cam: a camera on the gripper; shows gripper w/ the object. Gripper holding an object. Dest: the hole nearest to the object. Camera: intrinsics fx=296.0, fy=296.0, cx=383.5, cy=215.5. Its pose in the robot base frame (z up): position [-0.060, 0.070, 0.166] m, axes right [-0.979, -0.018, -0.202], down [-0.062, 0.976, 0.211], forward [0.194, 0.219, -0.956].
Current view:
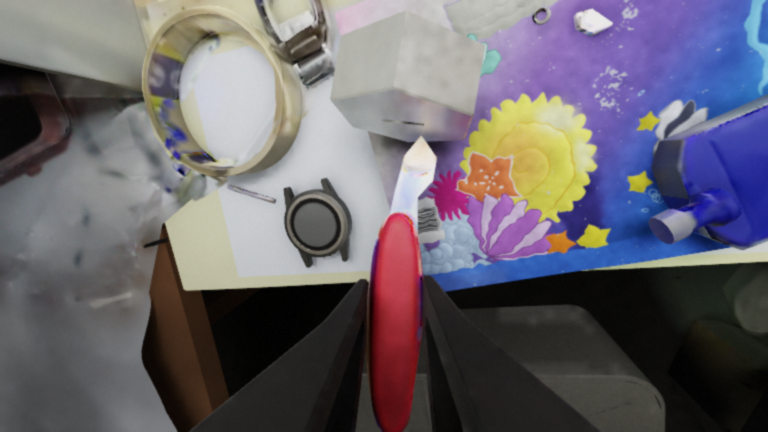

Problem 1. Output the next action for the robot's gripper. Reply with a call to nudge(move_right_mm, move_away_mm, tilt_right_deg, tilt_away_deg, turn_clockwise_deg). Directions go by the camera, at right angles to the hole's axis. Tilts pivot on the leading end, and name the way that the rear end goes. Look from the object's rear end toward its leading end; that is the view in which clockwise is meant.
nudge(-7.9, -9.2, -4, -1, 0)
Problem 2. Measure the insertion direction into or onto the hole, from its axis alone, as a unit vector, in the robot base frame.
[-0.10, -0.96, -0.24]
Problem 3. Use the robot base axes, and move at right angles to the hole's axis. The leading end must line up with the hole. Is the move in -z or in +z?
+z
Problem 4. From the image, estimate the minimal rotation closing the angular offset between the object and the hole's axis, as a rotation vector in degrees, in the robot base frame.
[1, 1, -4]
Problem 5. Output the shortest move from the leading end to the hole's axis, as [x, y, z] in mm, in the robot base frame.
[6.4, -3.1, 9.8]
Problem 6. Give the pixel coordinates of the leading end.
[421, 135]
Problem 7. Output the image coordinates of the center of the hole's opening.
[402, 122]
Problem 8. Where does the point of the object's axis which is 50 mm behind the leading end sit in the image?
[410, 261]
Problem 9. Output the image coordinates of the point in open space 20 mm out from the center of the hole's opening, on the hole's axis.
[393, 176]
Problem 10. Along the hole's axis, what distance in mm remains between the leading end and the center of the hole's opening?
1.2 mm
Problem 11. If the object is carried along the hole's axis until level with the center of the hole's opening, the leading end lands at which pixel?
[422, 132]
